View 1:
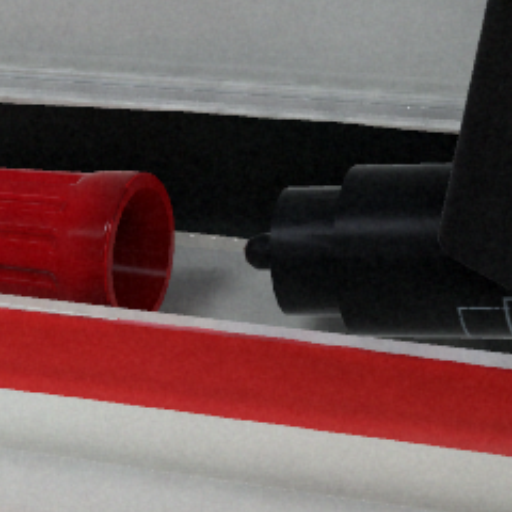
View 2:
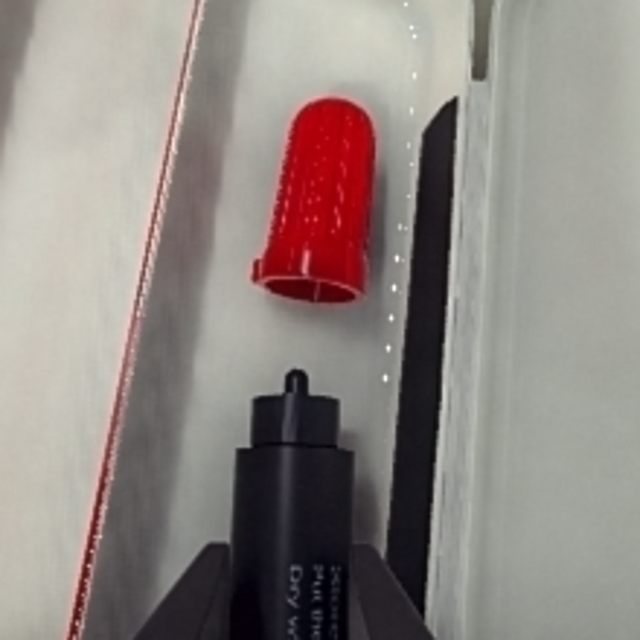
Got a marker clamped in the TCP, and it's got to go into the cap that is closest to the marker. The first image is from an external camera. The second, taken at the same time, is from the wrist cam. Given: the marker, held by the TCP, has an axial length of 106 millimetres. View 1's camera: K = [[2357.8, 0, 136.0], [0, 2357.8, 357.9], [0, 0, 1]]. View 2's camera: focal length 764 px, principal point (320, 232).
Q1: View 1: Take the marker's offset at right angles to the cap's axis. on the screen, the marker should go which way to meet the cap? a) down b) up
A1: a
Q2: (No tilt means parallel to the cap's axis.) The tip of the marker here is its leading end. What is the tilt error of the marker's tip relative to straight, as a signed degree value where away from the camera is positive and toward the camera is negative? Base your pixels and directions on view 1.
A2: -3.3°
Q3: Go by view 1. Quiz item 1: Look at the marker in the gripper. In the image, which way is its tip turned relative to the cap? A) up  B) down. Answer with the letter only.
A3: B
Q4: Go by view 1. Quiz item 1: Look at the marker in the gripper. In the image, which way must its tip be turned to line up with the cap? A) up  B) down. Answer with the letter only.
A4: A
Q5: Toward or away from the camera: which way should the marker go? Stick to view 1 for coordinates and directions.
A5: Away from the camera
